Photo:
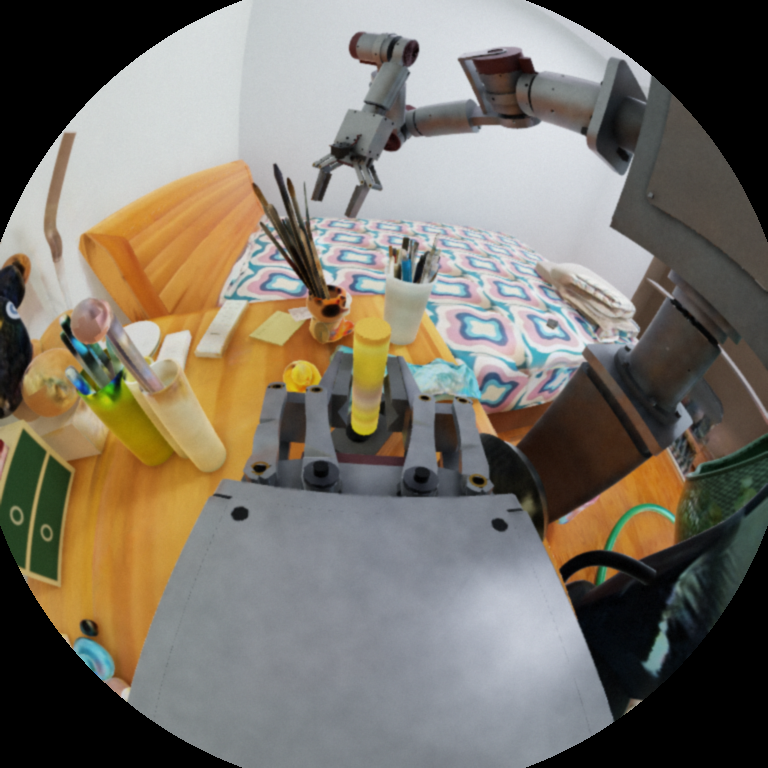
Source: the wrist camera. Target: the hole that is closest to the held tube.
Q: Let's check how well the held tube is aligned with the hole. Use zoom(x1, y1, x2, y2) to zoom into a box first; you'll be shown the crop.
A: zoom(290, 340, 410, 460)
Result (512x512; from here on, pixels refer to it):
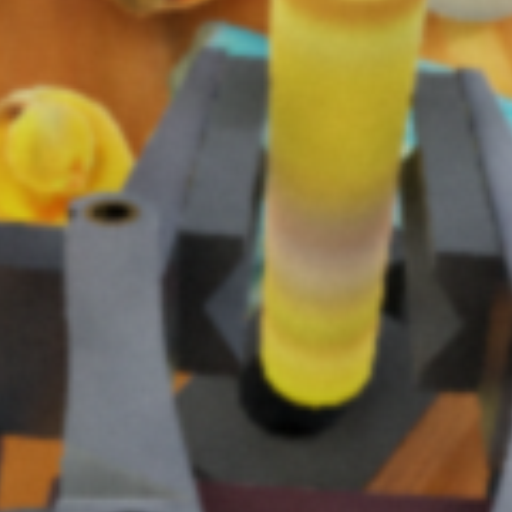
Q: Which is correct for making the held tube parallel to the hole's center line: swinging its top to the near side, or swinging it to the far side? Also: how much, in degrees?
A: 1 degree to the far side
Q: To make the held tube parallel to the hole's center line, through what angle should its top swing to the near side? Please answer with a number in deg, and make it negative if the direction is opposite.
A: -1
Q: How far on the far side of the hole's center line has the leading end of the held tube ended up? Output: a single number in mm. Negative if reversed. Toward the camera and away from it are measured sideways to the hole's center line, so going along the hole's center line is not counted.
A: 2.9
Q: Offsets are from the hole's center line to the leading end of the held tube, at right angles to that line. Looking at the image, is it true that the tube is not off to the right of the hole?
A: No
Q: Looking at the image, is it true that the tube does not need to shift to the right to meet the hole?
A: Yes
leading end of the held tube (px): (317, 360)
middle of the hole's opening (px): (293, 390)
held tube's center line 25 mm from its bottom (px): (323, 286)
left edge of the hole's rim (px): (237, 384)
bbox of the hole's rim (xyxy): [238, 345, 347, 438]
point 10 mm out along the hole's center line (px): (296, 363)
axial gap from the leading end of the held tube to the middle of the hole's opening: 7.9 mm
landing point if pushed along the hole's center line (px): (314, 381)
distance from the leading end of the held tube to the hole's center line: 5.0 mm
